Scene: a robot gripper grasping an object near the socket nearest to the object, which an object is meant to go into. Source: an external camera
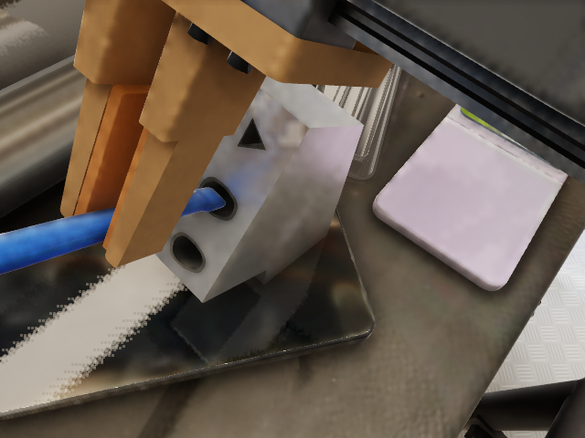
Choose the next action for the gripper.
It's lined up and straight, so slide it straight in.
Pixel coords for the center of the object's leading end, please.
(219, 196)
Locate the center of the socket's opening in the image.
(217, 199)
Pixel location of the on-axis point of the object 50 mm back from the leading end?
(73, 234)
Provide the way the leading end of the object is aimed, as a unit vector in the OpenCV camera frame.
[0.50, -0.21, 0.84]
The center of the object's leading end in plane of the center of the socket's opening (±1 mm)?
Yes
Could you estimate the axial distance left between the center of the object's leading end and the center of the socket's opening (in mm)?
0.4 mm
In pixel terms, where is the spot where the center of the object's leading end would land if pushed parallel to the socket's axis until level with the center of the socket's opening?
(219, 195)
